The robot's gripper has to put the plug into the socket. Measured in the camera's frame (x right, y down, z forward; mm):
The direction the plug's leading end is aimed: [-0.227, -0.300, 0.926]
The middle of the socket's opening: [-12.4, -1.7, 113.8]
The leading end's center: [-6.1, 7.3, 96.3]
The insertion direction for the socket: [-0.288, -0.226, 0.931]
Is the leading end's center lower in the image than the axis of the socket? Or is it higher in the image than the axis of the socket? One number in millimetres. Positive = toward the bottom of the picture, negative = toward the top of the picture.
+4.7
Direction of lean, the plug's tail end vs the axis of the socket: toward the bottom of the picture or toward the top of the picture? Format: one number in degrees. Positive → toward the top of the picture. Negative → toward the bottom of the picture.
-4
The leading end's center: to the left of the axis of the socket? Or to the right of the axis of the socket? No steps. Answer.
right
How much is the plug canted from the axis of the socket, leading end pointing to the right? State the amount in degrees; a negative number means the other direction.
+4
